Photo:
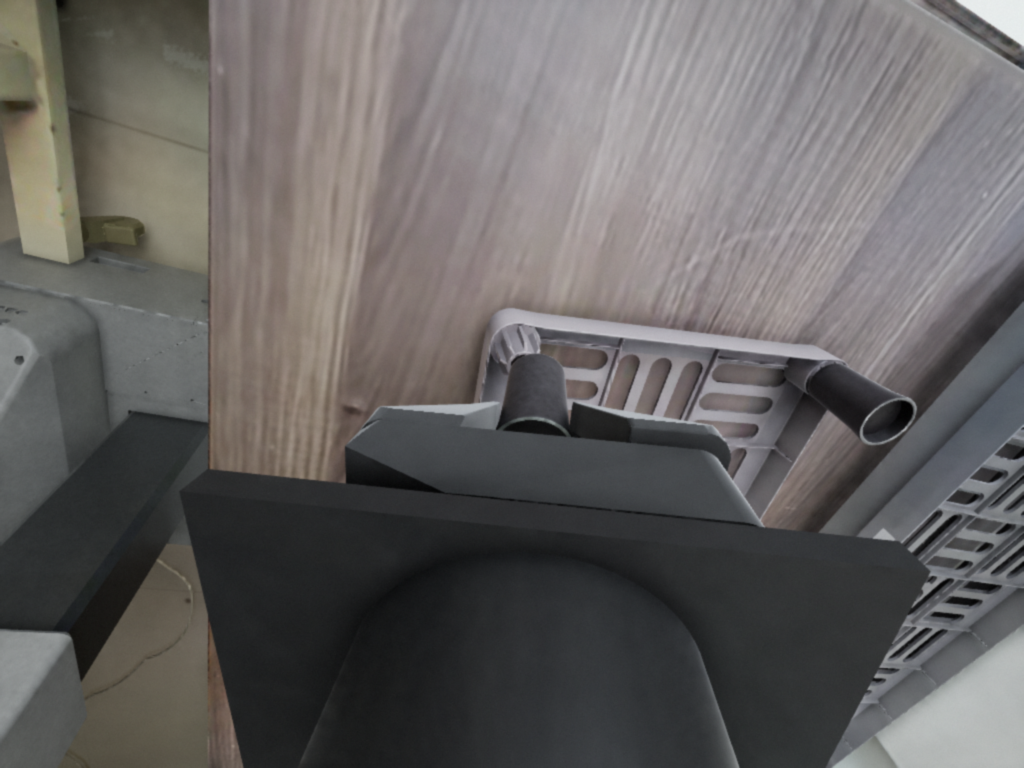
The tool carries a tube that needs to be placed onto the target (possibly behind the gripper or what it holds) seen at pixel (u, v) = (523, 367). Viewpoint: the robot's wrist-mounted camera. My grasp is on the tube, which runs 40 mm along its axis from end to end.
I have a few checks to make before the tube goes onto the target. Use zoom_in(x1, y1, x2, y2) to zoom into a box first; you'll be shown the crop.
zoom_in(460, 330, 600, 470)
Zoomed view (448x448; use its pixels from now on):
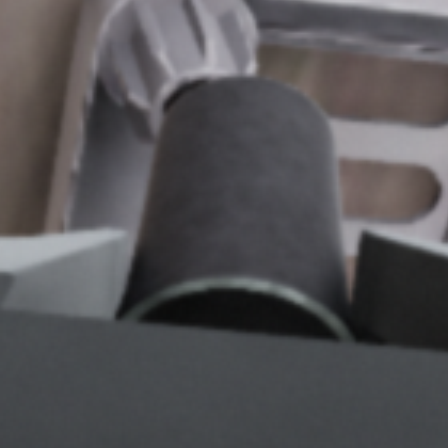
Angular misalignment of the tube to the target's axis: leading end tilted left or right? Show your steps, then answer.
Leading end at (246, 142)
30 mm back along its center line: (236, 308)
If it were straight, that would be at (298, 275)
The difference has a component of 69.8 px left
At about 9.08 px/mm, that's 69.8 / 9.08 = 7.7 mm
Its rear end leans asin(7.7 / 30) = 15° that way, so its leading end points right
Answer: Right
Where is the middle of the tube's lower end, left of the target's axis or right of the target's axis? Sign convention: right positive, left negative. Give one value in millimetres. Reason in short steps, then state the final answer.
Leading end at (246, 142), target at (203, 118)
Gap along the axis ≈ 10.9 mm
Pushed straight on, it lands at (230, 102)
Its miss has a component of 31.6 px right
Scale that way ≈ 7.51 px/mm
Offset = 31.6 / 7.51 = 4.2 mm
Answer: 4.2
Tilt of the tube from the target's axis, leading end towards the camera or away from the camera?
Towards
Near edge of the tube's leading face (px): (219, 71)
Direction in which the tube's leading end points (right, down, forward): [0.08, -0.63, 0.77]
